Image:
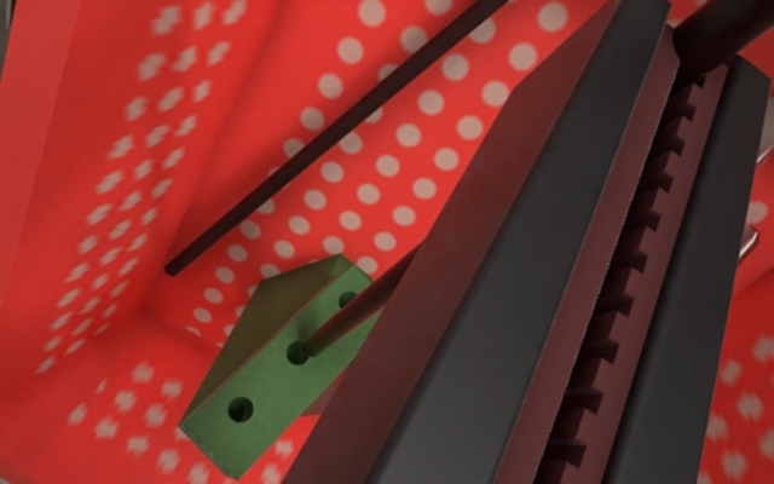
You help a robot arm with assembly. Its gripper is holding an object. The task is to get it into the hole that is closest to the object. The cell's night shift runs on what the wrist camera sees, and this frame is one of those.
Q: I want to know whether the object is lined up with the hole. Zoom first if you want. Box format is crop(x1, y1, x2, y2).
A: crop(260, 290, 390, 420)
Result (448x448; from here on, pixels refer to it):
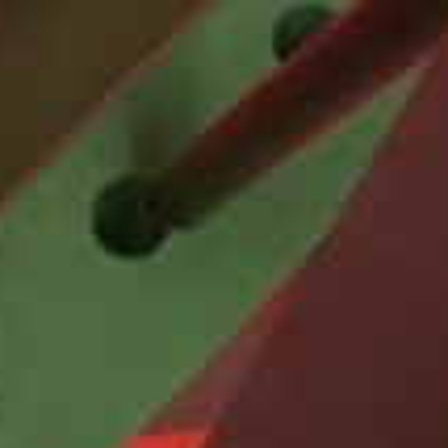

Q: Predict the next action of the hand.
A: Swing the object's tail end 2 degrees left and 6 degrees toward the bottom of the picture, pivoting on its leading end. Move the object 3 mm left and 1 mm toward the bottom of the picture. Then guide it straight in.

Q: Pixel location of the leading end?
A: [177, 197]

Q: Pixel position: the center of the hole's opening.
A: [131, 216]

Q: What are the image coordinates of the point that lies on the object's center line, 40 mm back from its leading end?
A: [365, 51]

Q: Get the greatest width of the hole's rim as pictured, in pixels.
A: 84 px

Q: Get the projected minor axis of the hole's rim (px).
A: 81 px

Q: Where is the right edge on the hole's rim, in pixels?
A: [172, 218]

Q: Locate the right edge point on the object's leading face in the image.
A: [212, 199]

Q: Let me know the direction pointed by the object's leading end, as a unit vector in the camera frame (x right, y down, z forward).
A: [-0.38, 0.36, 0.85]

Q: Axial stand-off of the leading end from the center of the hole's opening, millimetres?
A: Can't tell exactly from nearly end-on: probably 0 to 12 mm. A look from the side would help.

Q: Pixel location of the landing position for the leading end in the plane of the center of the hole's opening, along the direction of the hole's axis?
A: [168, 202]
